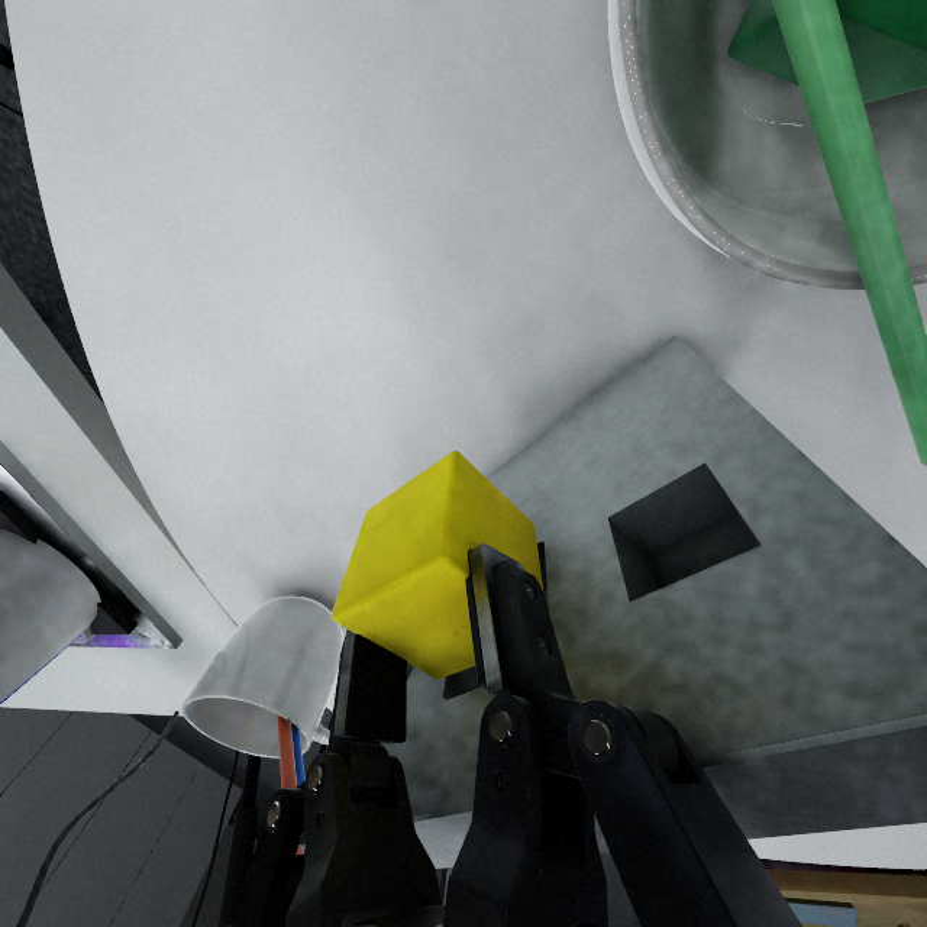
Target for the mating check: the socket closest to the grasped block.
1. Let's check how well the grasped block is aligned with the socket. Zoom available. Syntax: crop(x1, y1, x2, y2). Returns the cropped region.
crop(310, 450, 640, 780)
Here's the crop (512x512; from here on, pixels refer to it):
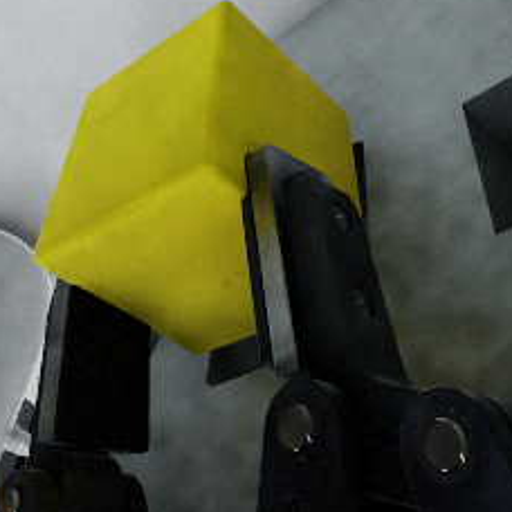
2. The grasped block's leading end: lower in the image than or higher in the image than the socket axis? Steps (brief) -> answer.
Leading end at (278, 229), socket at (288, 257)
Gap along the axis ≈ 6.8 mm
Pushed straight in, it lands at (297, 243)
Its miss has a component of 16.2 px up in the image
Scale that way ≈ 4.1 px/mm
Offset = 16.2 / 4.1 = 4.0 mm
Final answer: higher
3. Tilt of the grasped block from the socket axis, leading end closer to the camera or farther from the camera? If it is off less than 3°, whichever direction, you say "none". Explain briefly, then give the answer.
Leading end at (278, 229)
30 mm back along its center line: (195, 167)
If it were straight, that would be at (188, 164)
The difference has a component of 6.8 px closer to the camera
At about 1.71 px/mm, that's 6.8 / 1.71 = 4.0 mm
Its rear end leans asin(4.0 / 30) = 8° that way, so its leading end points farther from the camera
Final answer: farther
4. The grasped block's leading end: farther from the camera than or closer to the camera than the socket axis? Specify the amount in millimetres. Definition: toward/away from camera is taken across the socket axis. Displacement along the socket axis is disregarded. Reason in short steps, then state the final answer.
Leading end at (278, 229), socket at (288, 257)
Gap along the axis ≈ 6.8 mm
Pushed straight in, it lands at (297, 243)
Its miss has a component of 0.1 px closer to the camera
Scale that way ≈ 2.35 px/mm
Offset = 0.1 / 2.35 = 0.0 mm
Final answer: 0.0 mm
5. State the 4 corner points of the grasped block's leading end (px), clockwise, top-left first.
(213, 186), (350, 114), (375, 294), (196, 360)
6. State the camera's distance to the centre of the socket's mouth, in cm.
16.6 cm
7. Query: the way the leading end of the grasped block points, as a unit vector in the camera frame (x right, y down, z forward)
[0.66, 0.62, 0.43]
